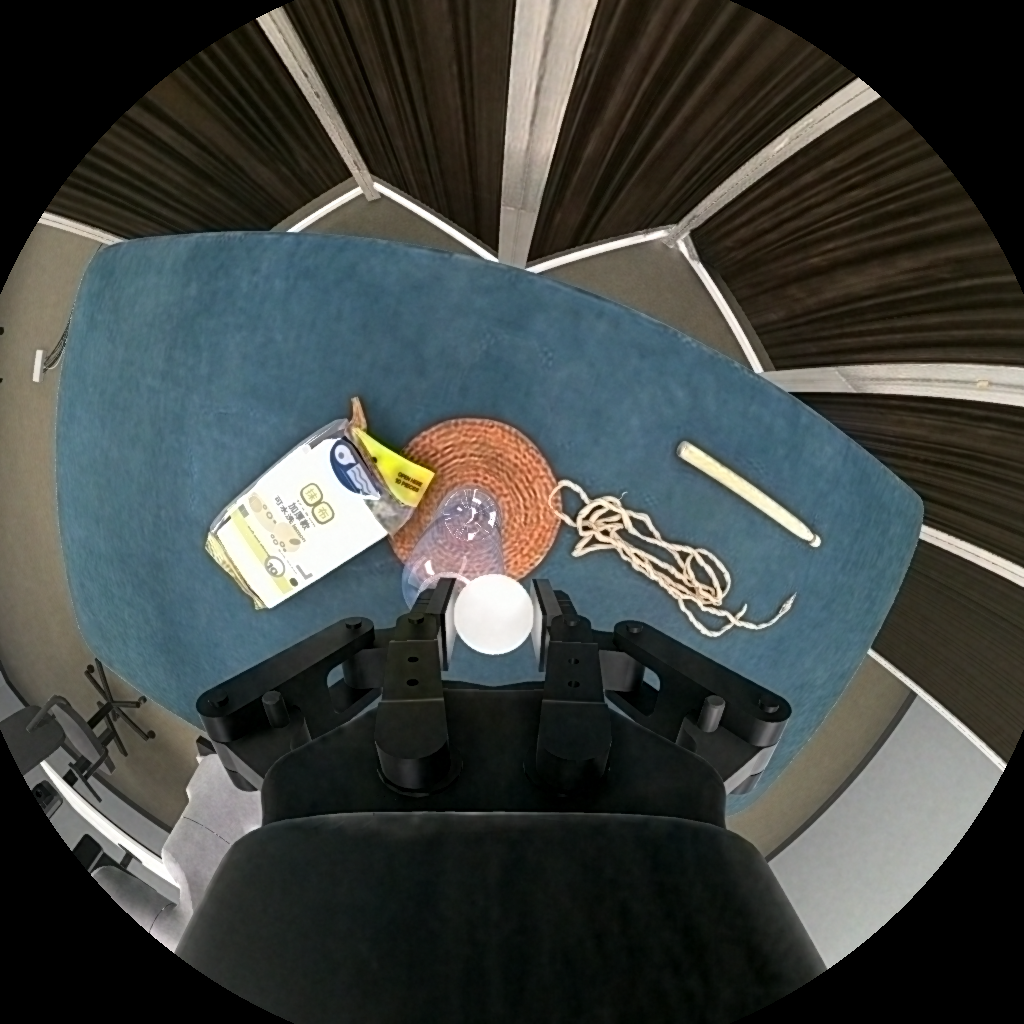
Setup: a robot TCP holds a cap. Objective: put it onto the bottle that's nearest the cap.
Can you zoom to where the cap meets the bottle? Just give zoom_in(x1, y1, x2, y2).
zoom_in(370, 460, 600, 690)
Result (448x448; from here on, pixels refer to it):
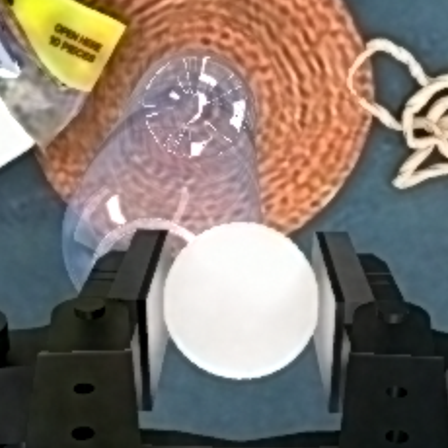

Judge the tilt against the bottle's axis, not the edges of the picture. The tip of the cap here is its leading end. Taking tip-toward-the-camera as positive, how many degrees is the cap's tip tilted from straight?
-20 degrees

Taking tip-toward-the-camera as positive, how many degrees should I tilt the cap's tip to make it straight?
20 degrees

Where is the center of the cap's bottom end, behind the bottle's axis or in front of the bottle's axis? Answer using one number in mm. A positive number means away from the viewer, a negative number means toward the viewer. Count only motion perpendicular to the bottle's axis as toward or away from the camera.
-10

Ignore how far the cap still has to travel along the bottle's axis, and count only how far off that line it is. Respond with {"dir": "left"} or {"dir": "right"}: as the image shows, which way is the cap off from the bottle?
{"dir": "right"}

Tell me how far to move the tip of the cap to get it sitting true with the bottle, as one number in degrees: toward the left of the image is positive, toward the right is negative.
3°

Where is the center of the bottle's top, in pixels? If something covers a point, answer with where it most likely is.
[153, 276]

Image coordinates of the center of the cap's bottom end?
[241, 296]

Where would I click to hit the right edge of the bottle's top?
[216, 284]

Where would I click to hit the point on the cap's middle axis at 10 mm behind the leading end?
[241, 304]

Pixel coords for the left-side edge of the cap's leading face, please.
[166, 286]

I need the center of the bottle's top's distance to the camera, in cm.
18.3 cm

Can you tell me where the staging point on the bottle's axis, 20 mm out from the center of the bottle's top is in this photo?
[143, 319]

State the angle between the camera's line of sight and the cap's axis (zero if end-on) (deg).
9

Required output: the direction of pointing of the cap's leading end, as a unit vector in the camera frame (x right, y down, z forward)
[-0.04, 0.10, 0.99]

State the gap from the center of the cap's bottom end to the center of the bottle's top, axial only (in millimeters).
23

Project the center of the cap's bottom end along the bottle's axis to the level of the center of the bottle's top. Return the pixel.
[241, 249]

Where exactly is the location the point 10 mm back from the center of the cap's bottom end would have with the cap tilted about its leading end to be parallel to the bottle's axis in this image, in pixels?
[241, 320]
